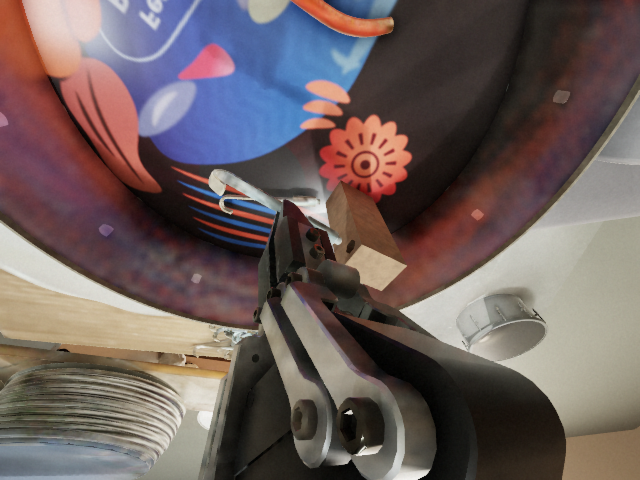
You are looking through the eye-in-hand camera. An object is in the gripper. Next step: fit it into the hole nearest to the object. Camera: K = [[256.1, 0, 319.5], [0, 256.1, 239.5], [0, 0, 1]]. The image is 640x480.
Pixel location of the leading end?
(340,241)
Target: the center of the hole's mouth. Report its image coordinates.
(350,246)
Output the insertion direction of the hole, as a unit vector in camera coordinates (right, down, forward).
[0.85, 0.38, 0.35]
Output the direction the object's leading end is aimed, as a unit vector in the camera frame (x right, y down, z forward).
[0.85, 0.47, 0.22]
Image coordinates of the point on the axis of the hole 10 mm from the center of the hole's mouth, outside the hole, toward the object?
(336,240)
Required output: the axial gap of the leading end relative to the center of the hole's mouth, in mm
10.2 mm
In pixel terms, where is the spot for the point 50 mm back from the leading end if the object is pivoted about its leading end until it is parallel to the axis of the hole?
(258,203)
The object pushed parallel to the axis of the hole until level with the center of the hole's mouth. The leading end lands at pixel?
(355,248)
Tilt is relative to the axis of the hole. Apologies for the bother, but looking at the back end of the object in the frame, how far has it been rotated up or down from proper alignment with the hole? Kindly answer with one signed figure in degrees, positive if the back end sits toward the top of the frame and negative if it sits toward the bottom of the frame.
+4.5°
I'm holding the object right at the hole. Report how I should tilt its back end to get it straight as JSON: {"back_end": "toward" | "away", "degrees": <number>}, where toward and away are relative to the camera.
{"back_end": "toward", "degrees": 7.9}
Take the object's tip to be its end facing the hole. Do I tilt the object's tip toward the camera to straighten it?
No.
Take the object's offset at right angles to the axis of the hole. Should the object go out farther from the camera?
Yes
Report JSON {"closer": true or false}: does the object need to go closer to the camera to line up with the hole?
{"closer": false}
